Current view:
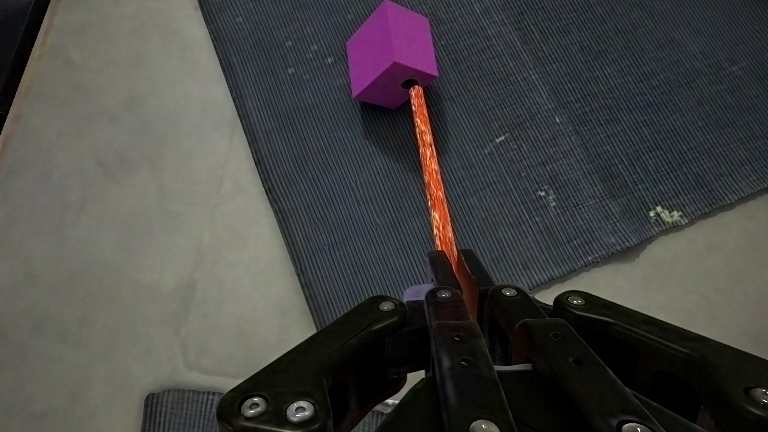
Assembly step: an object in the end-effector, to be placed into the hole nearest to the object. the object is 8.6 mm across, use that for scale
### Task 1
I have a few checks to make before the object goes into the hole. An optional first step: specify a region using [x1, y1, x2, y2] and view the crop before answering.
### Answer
[360, 60, 460, 160]
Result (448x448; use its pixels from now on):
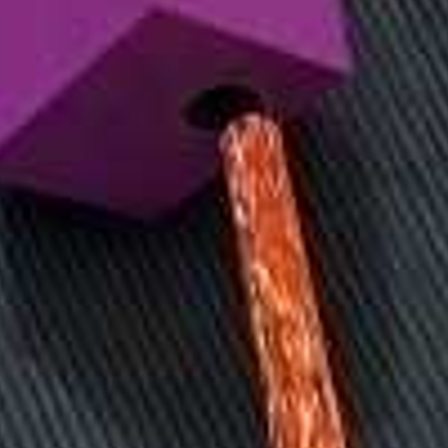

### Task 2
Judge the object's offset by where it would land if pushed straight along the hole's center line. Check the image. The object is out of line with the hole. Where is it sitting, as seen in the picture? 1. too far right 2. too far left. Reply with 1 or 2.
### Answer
1

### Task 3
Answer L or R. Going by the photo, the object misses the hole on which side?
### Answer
R

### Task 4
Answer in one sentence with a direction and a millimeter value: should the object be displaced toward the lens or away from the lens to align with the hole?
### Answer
It should be displaced 5.5 mm away from the lens.

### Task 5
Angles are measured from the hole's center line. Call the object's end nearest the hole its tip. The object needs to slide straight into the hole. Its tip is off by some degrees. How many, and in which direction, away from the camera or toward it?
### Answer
28 degrees, away from the camera.

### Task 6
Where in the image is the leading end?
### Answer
[250, 139]

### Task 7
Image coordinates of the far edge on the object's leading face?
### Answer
[254, 165]

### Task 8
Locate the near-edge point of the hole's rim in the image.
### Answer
[219, 86]

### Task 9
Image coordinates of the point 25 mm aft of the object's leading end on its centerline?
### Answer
[269, 240]

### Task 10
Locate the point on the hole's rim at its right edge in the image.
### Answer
[263, 101]

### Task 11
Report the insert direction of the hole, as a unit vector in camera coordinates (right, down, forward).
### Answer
[-0.12, -0.97, 0.23]

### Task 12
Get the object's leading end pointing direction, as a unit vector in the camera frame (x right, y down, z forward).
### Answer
[-0.05, -0.75, 0.66]

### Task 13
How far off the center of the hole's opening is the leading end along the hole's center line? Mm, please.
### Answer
8.9 mm

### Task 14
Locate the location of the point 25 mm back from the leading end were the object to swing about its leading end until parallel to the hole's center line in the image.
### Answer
[275, 296]

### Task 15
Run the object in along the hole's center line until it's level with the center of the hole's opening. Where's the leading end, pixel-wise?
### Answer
[241, 85]

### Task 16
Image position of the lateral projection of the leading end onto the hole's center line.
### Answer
[231, 162]
